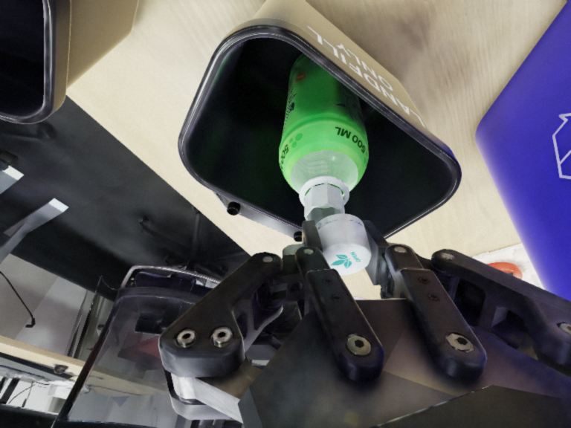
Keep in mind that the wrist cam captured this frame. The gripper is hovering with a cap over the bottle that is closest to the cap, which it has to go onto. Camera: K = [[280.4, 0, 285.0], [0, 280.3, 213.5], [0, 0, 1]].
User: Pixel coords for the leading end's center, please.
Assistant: (337, 231)
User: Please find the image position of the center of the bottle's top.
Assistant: (324, 217)
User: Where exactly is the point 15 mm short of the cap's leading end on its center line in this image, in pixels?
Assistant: (342, 252)
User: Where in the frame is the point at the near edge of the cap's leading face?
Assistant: (337, 213)
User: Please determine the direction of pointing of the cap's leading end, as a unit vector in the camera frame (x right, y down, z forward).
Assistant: [-0.02, -0.71, 0.70]
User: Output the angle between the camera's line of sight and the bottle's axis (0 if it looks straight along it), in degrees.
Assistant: 48
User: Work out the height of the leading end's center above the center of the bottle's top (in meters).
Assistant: 0.009
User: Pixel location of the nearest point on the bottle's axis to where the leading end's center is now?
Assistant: (325, 229)
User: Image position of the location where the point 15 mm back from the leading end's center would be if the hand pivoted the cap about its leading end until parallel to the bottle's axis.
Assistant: (339, 252)
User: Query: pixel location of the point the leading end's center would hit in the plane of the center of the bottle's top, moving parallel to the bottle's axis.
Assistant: (337, 219)
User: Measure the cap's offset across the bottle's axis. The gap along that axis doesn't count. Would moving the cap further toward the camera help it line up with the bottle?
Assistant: Yes
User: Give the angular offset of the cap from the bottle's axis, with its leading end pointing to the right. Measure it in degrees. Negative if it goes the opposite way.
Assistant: -5
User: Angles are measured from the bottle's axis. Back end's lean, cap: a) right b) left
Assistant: a
